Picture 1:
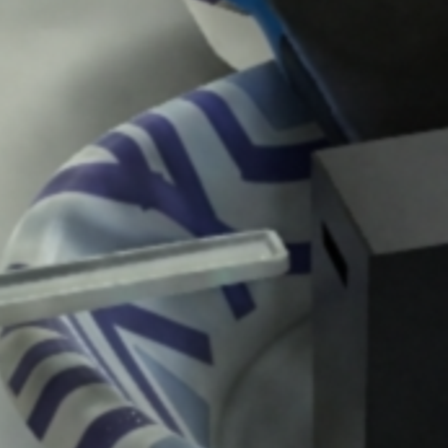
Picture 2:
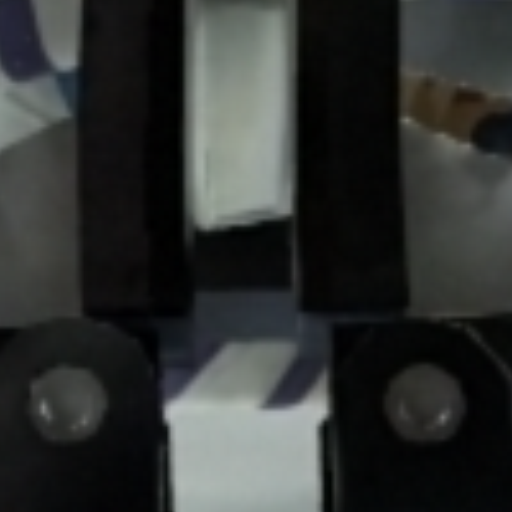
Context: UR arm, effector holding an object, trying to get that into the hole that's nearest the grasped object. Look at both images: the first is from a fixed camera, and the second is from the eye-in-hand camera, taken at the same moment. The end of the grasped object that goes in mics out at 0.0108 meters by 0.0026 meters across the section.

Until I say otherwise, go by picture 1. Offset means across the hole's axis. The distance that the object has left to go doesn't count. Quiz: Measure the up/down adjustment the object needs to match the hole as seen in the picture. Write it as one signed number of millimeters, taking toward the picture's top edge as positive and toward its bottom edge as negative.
-1.4 mm
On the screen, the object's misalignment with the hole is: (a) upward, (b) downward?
(a) upward
